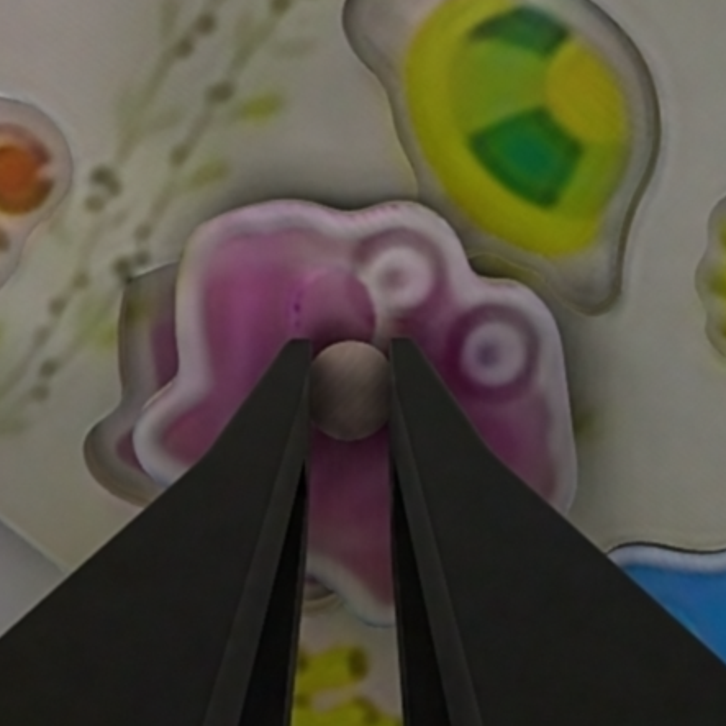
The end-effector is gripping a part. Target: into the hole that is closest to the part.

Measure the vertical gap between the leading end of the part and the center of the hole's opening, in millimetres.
9.9 mm
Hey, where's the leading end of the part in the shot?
(363, 386)
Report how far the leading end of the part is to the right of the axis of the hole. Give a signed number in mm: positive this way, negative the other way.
9.9
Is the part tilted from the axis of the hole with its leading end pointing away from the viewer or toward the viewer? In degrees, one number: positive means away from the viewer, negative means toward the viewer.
10
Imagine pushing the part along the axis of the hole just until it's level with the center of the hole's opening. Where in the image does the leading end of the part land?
(365, 353)
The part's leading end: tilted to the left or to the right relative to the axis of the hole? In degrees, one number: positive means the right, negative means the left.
-2
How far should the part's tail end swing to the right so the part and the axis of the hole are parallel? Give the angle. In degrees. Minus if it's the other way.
-2
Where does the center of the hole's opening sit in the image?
(291, 425)
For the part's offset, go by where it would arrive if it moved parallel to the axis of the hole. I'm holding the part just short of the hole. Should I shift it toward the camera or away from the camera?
I should shift it away from the camera.
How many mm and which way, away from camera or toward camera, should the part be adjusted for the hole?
13.2 mm away from the camera.
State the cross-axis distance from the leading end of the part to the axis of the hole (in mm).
16.5 mm
